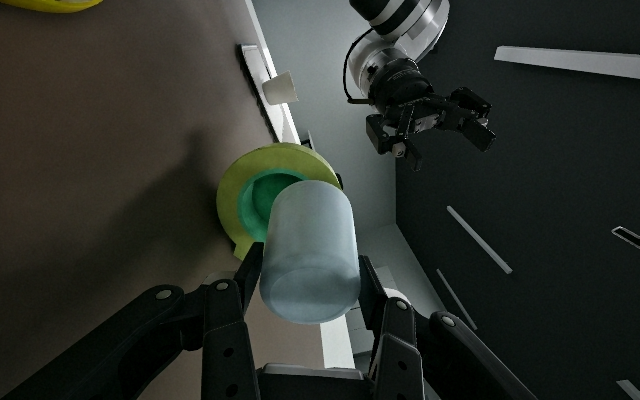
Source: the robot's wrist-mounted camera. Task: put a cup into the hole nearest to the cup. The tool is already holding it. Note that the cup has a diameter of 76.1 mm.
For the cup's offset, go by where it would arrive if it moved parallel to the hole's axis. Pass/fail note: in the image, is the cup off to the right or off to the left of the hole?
Off to the right
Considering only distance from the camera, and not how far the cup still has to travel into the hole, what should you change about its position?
Move it farther from the camera
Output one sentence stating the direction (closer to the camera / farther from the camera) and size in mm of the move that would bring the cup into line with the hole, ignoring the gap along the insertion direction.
Move it 7.2 mm farther from the camera.
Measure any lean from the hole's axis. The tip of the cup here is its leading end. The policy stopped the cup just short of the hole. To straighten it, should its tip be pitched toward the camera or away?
Its tip should be pitched away from the camera.
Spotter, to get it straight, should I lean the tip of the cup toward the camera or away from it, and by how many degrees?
Away from the camera, 5°
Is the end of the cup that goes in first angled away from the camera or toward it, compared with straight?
toward
